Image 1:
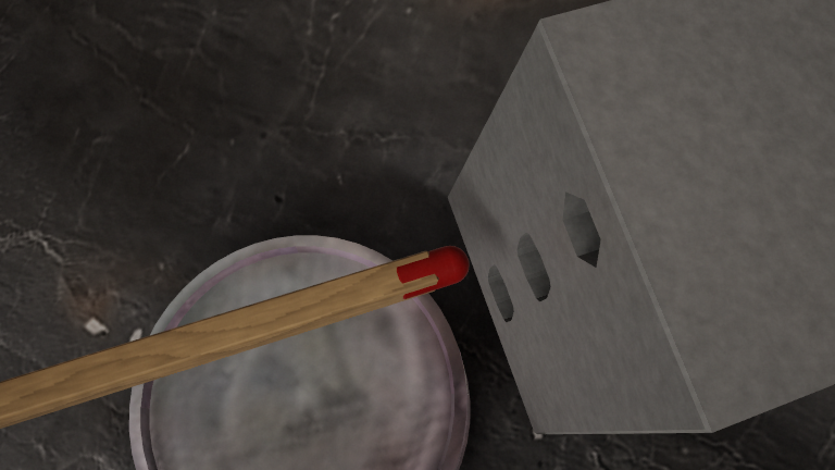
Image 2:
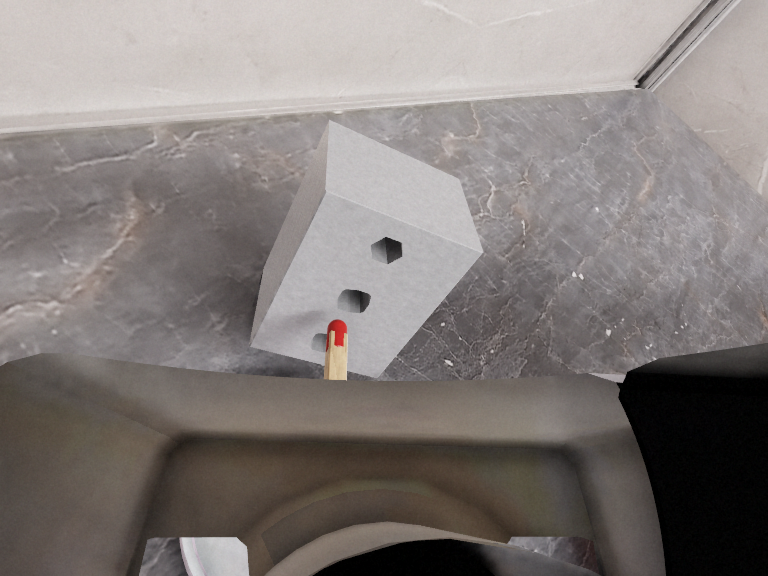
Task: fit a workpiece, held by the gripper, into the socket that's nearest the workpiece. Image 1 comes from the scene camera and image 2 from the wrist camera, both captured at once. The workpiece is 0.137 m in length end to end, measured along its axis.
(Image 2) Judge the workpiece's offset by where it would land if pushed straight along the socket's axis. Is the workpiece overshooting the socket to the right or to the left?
left
